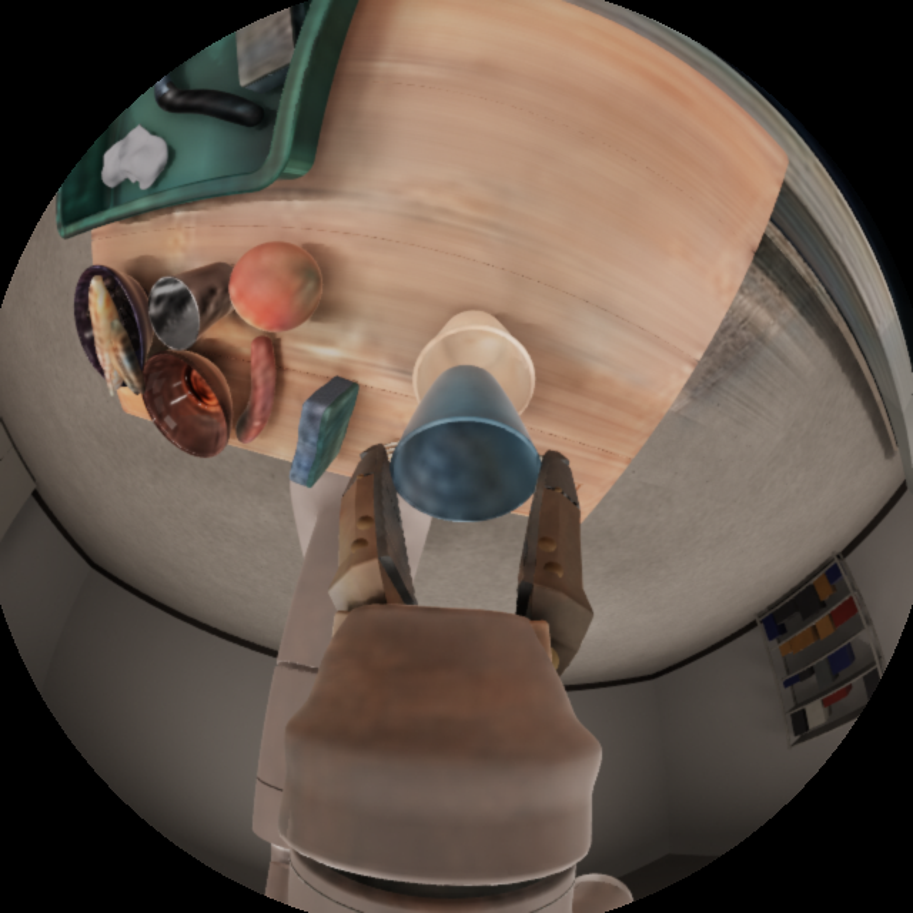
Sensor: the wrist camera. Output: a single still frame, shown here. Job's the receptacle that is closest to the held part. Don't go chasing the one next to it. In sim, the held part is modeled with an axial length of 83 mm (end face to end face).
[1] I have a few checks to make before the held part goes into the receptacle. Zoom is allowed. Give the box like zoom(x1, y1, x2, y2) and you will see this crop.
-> zoom(320, 300, 540, 520)
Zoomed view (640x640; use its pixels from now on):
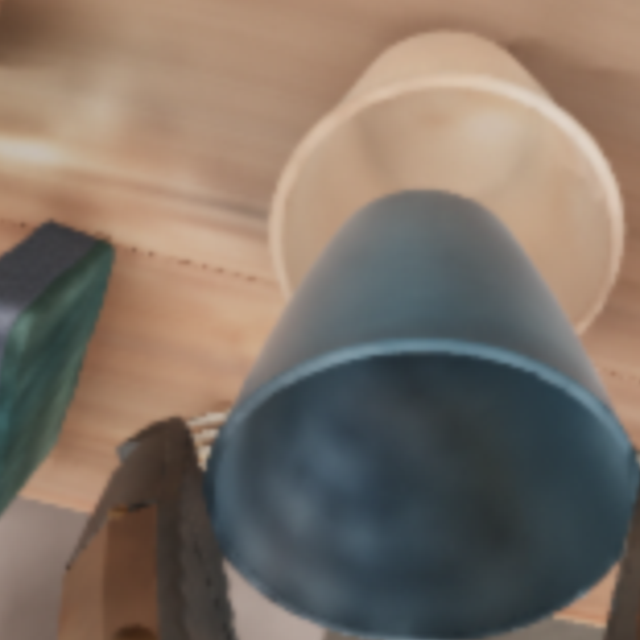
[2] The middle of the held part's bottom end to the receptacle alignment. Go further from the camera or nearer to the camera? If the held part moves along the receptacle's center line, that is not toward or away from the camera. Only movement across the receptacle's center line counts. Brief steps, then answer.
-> Leading end at [424, 270], receptacle at [447, 247]
Gap along the axis ≈ 3.0 mm
Pushed straight in, it lands at [424, 265]
Its miss has a component of 17.9 px further from the camera
Scale that way ≈ 3.48 px/mm
Offset = 17.9 / 3.48 = 5.1 mm
Final answer: nearer
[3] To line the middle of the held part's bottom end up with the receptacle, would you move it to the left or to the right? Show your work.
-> Leading end at [424, 270], receptacle at [447, 247]
Gap along the axis ≈ 3.0 mm
Pushed straight in, it lands at [424, 265]
Its miss has a component of 22.8 px to the left
Scale that way ≈ 4.01 px/mm
Offset = 22.8 / 4.01 = 5.7 mm
Final answer: right
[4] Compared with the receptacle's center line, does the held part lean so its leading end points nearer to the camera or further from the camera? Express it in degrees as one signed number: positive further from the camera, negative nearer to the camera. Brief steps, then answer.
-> If it were straight, the held part would be seen about 30° from end-on
It's seen about 33° from end-on
Its tail end leans 33 - 30 = 3° further from the camera, so its leading end points nearer to the camera
Final answer: -3
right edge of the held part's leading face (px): [520, 271]
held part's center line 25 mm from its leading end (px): [423, 330]
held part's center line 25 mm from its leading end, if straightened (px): [422, 326]
